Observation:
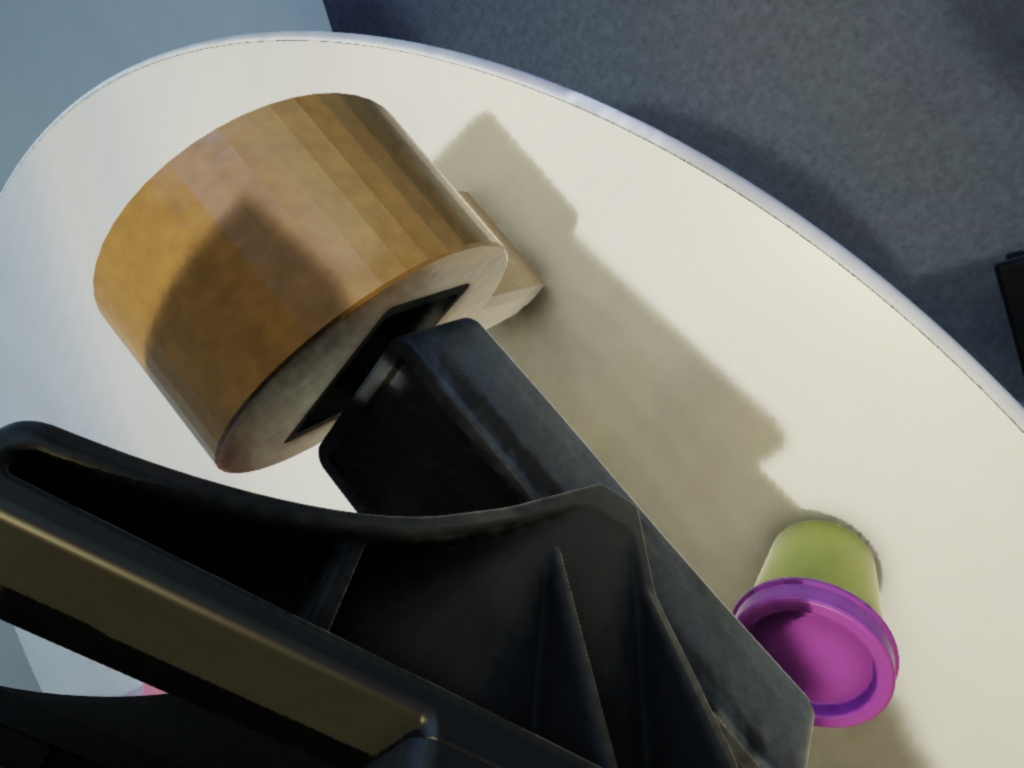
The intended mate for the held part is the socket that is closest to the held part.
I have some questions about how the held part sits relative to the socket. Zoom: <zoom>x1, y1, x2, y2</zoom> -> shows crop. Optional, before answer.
<zoom>200, 190, 570, 560</zoom>
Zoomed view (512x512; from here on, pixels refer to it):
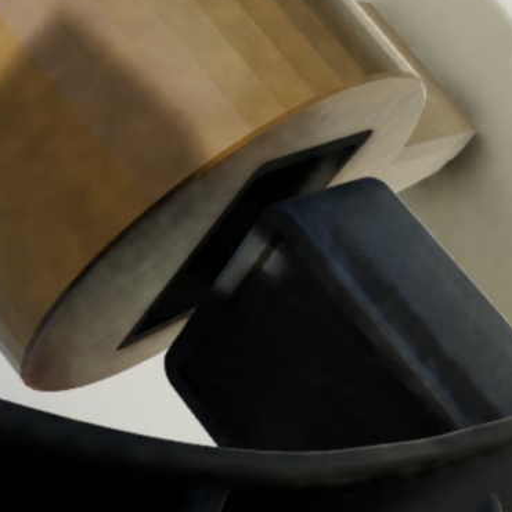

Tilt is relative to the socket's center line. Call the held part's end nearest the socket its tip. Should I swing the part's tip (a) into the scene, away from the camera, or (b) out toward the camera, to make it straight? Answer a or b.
b

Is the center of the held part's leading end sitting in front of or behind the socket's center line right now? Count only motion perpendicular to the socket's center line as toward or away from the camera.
In front

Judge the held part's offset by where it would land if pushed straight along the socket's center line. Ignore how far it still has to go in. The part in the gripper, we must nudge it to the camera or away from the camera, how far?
Away from the camera, 8.3 mm.
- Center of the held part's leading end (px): (262, 264)
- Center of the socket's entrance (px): (244, 241)
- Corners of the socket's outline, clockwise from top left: (257, 175), (360, 141), (234, 289), (130, 338)
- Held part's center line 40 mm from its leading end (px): (396, 427)
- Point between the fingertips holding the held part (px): (489, 492)
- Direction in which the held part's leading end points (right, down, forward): [-0.65, -0.74, 0.19]
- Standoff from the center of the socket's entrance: 7.9 mm
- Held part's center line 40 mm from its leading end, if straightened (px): (395, 429)
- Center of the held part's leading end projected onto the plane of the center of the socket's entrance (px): (236, 233)
